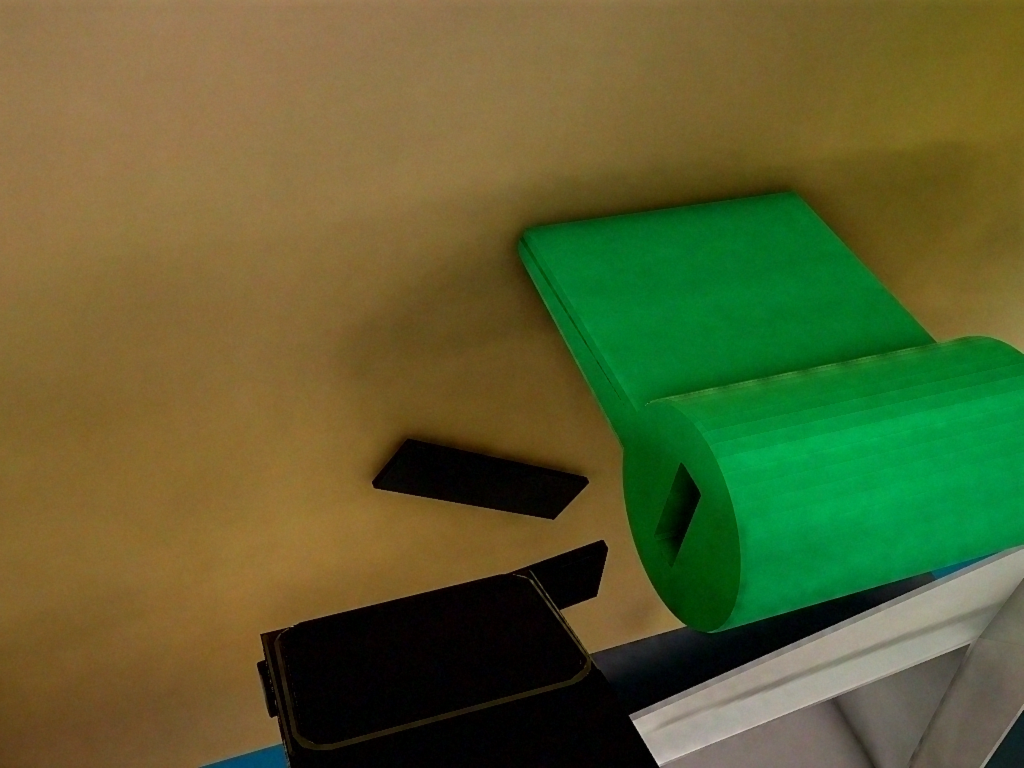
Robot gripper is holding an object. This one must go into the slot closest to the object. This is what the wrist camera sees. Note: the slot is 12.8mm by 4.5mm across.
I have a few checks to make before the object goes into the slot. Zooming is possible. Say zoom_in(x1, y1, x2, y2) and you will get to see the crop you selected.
zoom_in(510, 390, 800, 680)
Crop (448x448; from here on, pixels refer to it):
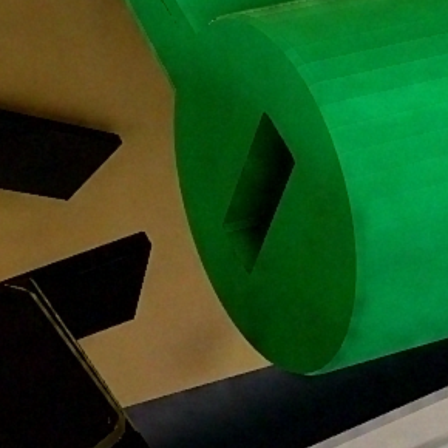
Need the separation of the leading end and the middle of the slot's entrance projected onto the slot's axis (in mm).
5.5
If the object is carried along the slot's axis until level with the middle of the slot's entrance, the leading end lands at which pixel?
(207, 258)
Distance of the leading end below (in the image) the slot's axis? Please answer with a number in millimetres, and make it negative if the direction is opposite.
+3.4
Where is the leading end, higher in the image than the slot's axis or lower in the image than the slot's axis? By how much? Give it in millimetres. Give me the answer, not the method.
3.4 mm lower
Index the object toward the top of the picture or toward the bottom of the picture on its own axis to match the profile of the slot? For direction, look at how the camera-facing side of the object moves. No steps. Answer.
Up
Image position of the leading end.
(139, 275)
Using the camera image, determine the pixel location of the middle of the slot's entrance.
(256, 195)
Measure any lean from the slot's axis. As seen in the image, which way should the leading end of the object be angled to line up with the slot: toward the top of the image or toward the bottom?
bottom
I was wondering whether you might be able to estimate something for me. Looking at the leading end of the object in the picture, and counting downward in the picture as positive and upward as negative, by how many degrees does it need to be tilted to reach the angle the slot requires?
+5°
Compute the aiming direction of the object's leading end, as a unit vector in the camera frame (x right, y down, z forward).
[0.91, -0.27, 0.31]
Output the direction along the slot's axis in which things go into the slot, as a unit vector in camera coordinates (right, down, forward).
[0.92, -0.17, 0.34]
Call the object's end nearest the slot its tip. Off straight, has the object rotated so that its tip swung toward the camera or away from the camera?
Toward the camera
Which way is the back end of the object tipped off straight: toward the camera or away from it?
The back end is tipped away from the camera.
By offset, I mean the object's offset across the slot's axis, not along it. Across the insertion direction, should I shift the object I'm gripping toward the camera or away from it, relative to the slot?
I should shift it toward the camera.
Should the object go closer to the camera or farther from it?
Closer
